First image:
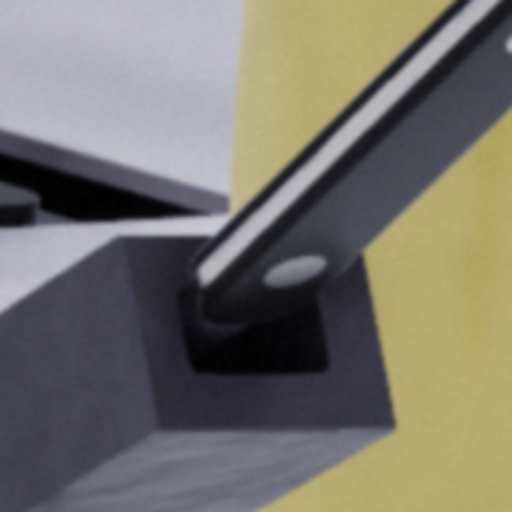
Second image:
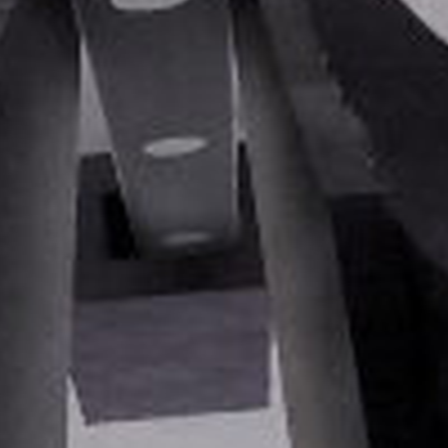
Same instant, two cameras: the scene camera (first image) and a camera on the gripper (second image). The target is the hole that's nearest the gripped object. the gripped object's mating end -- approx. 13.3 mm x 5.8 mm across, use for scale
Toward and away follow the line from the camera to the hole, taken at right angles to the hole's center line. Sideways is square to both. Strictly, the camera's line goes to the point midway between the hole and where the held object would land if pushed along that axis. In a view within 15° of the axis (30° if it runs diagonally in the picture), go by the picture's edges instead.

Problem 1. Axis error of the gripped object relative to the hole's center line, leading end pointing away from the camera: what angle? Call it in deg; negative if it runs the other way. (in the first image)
-4
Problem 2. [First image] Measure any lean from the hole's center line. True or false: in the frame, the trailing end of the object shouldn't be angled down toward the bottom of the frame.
False
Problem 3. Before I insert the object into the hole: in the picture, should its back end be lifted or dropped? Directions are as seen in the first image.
Dropped
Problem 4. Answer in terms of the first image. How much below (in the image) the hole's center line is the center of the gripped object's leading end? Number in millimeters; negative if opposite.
-4
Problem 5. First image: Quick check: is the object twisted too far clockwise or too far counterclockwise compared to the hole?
counterclockwise
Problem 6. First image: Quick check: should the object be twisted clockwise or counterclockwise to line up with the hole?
clockwise
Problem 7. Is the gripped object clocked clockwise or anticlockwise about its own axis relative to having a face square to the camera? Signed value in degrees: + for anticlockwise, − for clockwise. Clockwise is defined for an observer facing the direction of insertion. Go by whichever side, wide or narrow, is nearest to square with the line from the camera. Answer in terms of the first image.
-33
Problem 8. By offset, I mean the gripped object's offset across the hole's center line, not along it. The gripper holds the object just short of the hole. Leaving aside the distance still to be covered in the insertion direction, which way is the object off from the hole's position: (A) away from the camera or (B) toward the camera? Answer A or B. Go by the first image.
B
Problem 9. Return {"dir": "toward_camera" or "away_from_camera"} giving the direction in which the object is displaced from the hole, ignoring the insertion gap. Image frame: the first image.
{"dir": "toward_camera"}
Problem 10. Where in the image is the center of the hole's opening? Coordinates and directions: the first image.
[253, 330]
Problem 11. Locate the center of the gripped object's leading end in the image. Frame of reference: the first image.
[225, 304]
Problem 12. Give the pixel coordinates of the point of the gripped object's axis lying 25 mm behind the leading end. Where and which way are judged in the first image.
[350, 183]
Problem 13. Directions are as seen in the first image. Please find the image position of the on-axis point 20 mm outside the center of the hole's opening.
[359, 263]
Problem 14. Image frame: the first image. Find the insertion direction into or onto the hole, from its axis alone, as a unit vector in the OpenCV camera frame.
[-0.52, 0.33, 0.79]
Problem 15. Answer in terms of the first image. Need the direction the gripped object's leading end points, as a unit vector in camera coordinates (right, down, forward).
[-0.49, 0.47, 0.73]
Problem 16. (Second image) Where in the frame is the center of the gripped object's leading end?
[187, 235]
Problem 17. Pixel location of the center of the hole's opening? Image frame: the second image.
[163, 220]
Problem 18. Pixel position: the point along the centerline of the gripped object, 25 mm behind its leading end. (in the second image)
[181, 192]
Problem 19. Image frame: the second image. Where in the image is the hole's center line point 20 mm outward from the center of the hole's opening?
[156, 161]
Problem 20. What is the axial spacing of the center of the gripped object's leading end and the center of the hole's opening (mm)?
0 mm
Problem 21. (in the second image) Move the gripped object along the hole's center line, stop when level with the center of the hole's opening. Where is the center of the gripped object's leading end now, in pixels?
[187, 237]
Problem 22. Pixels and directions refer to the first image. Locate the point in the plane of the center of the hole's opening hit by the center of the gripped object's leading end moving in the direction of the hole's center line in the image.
[223, 306]
